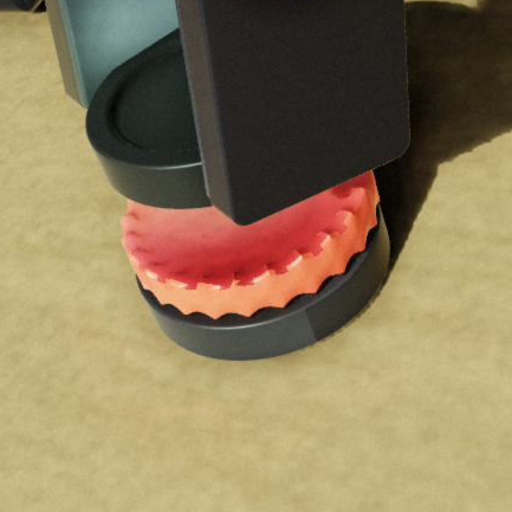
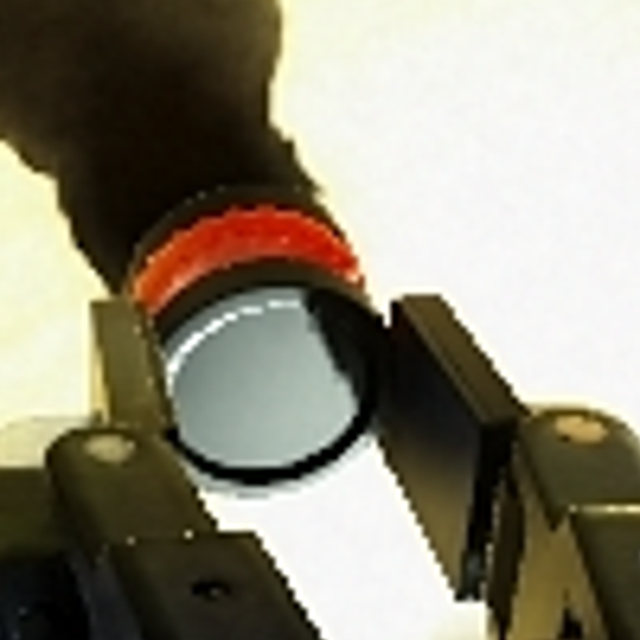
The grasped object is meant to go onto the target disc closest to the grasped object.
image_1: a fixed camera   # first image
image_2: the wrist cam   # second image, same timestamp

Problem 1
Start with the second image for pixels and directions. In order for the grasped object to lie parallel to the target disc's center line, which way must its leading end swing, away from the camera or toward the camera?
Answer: toward
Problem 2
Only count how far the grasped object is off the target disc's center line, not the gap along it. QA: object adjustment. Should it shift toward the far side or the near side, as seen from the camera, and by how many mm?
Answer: Far side, 2.4 mm
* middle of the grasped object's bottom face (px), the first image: (226, 122)
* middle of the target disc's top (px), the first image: (238, 192)
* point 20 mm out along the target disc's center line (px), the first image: (188, 67)
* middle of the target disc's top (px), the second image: (254, 336)
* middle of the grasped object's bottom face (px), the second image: (262, 366)
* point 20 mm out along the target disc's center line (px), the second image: (285, 434)
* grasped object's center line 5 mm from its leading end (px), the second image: (268, 390)
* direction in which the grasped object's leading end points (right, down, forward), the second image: [-0.03, -0.46, 0.89]
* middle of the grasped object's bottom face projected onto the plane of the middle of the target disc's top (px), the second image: (248, 322)
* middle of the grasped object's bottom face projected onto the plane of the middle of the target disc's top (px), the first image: (248, 179)
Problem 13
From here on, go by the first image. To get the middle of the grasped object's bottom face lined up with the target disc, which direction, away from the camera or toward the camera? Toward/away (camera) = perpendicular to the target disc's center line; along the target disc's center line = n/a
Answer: toward
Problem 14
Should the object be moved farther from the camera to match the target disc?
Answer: No
